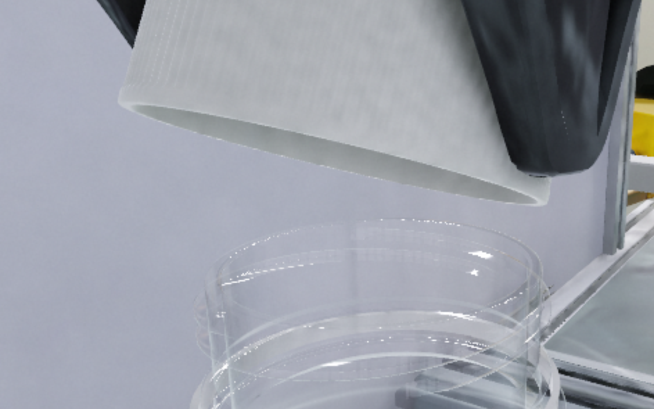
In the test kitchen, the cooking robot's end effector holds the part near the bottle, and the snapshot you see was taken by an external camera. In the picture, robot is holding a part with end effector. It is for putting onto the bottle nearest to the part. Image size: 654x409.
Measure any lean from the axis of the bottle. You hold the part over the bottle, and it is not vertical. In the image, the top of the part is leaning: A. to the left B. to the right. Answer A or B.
B
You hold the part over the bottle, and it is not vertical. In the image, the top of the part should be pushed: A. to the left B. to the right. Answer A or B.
A
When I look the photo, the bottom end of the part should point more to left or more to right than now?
right
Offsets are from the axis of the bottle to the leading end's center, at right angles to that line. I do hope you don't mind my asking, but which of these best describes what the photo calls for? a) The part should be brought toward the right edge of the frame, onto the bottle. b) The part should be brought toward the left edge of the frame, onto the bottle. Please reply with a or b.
a
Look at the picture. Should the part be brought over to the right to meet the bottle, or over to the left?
right
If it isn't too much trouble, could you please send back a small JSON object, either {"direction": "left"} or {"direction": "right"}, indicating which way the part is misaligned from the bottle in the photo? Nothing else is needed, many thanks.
{"direction": "left"}
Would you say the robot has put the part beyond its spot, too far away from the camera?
No
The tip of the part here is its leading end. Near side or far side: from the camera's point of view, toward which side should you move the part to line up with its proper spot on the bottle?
Far side
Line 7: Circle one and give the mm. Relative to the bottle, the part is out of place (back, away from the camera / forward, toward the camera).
Forward, toward the camera, 3.5 mm
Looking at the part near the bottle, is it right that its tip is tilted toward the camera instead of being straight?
Yes
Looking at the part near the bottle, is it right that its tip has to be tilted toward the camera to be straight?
No
